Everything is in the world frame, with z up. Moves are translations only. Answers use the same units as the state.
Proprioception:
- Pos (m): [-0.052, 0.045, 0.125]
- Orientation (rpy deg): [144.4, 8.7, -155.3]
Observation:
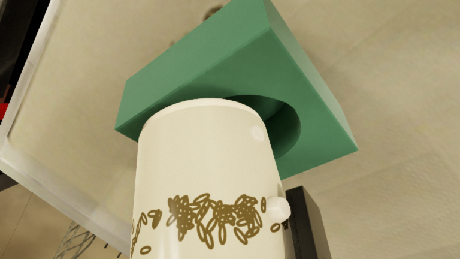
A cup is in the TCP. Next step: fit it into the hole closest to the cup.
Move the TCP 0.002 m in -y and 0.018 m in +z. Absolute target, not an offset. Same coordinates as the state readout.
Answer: [-0.052, 0.043, 0.143]
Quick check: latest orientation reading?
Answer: [144.4, 8.7, -155.3]
